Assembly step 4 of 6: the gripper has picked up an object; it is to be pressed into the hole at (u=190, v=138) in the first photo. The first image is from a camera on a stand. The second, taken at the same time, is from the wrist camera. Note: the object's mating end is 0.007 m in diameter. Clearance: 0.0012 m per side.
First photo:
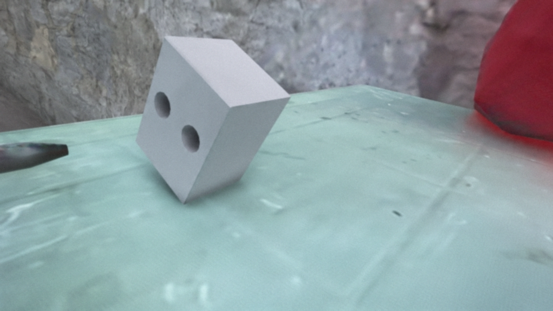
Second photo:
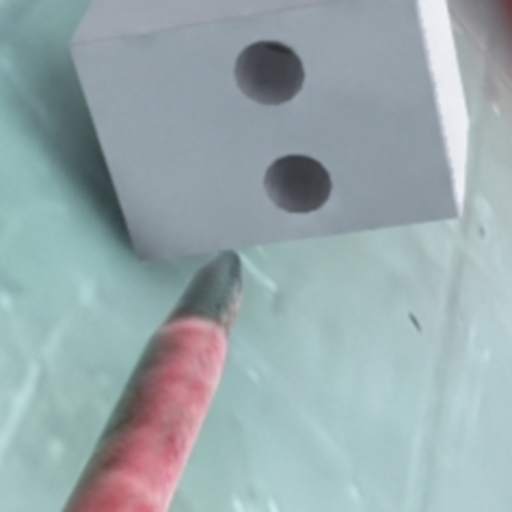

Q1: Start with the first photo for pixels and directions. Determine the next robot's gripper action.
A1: Tilt the object's rear end 4.6° down in the image and 5.3° towards the camera, pivoting on its leading end. Move the object 5 mm down in the image and 7 mm towards the camera. Then slide it straight in.
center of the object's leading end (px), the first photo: (66, 149)
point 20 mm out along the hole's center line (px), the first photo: (130, 153)
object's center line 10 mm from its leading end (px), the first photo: (17, 156)
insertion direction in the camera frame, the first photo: [0.60, -0.24, 0.76]
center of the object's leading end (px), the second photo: (228, 261)
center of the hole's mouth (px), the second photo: (297, 184)
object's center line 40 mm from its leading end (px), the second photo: (144, 440)
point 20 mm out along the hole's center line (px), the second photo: (279, 262)
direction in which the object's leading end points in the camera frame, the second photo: [0.15, -0.45, 0.88]
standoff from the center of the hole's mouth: 32 mm
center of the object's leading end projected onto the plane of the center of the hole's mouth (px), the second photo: (264, 133)
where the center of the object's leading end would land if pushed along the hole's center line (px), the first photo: (174, 127)
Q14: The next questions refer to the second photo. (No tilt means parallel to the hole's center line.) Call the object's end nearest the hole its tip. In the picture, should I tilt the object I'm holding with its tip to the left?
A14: Yes
